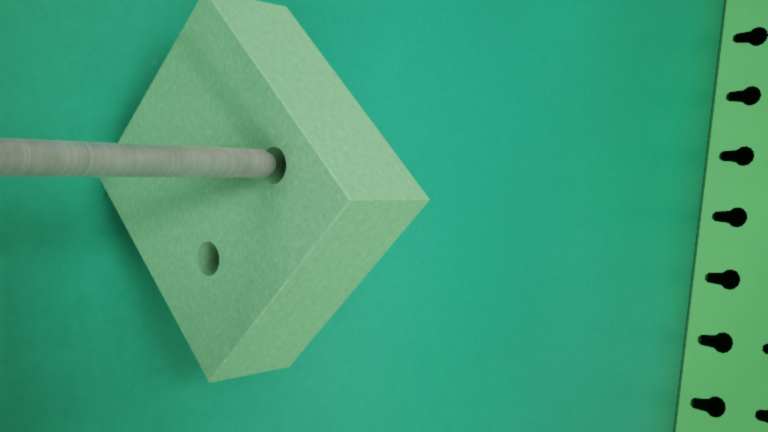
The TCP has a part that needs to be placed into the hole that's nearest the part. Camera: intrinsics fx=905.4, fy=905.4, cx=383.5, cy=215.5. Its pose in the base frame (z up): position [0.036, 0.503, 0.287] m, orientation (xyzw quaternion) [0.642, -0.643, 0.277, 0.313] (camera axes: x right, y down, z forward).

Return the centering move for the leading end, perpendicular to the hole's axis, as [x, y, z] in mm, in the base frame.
[-0.5, 0.0, -0.7]

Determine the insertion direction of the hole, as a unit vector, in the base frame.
[0.00, -1.00, 0.00]

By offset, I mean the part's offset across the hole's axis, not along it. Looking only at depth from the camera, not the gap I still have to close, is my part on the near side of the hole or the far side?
It's on the near side.

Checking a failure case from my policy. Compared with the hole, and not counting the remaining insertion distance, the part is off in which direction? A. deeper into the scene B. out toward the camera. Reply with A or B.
B

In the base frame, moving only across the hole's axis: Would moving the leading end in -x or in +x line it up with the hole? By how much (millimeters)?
0.5 mm -x

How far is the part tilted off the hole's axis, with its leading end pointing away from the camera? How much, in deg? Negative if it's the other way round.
9

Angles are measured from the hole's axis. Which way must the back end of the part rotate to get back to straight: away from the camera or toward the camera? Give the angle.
Away from the camera, 9°

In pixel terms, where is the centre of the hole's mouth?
[273, 165]

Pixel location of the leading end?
[268, 163]

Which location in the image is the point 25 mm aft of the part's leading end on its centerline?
[209, 162]

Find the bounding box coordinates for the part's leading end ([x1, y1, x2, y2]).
[260, 152, 277, 174]

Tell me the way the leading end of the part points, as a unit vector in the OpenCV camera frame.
[0.52, -0.03, 0.85]

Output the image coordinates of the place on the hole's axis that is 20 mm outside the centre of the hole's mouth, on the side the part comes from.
[218, 163]

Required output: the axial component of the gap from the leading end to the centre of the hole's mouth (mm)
2.3

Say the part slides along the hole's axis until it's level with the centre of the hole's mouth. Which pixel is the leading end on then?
[274, 163]

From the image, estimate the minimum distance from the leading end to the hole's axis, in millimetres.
0.8
